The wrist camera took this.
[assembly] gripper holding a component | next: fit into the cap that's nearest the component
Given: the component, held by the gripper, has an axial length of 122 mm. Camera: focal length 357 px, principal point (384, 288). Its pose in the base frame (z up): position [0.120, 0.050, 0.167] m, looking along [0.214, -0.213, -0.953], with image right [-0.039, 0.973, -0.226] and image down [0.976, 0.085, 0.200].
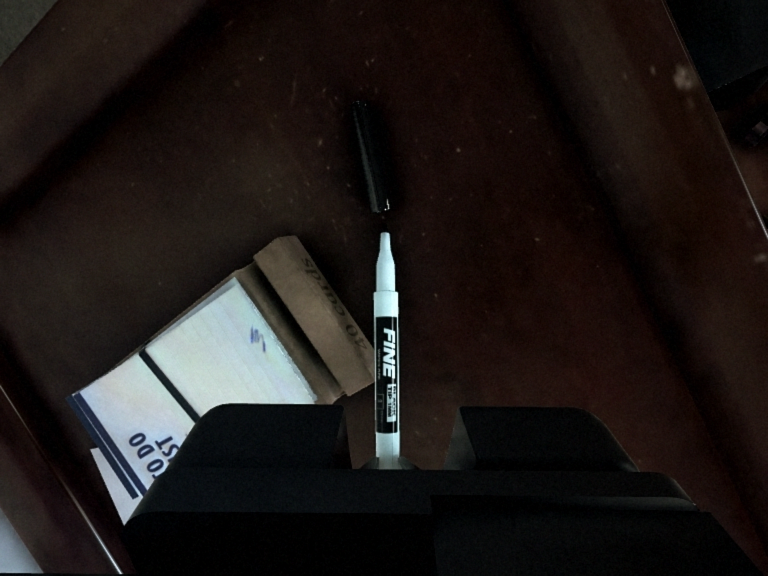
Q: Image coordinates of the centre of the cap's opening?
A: (382, 211)
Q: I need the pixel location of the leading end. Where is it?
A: (384, 222)
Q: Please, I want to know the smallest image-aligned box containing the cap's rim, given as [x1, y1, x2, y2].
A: [372, 209, 392, 213]
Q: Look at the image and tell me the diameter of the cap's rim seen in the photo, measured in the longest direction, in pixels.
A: 20
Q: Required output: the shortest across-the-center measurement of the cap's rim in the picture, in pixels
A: 1
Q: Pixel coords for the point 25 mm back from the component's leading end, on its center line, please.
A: (385, 274)
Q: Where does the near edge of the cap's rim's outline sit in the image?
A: (382, 211)
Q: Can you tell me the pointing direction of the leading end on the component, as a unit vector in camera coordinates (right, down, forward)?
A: [-0.01, -0.99, 0.17]
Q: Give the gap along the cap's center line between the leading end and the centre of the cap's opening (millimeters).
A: 5.2
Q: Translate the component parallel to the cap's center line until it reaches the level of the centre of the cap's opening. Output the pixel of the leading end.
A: (382, 211)
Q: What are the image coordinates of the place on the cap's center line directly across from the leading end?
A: (384, 222)
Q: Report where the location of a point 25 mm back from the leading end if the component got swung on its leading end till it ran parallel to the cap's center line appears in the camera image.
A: (395, 274)
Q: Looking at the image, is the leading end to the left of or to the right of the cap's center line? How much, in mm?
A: 0.1 mm right
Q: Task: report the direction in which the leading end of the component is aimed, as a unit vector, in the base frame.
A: [-0.92, -0.13, -0.36]
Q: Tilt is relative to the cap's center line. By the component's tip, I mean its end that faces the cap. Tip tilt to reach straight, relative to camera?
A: 20° toward the camera.
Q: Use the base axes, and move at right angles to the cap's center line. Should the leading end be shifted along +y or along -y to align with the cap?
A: +y
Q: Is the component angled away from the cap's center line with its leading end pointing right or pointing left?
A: right
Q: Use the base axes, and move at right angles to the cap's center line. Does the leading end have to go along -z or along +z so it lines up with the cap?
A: +z
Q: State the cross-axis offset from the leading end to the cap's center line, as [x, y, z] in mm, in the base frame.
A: [-0.2, 1.1, 5.4]
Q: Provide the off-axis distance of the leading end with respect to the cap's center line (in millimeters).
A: 5.5
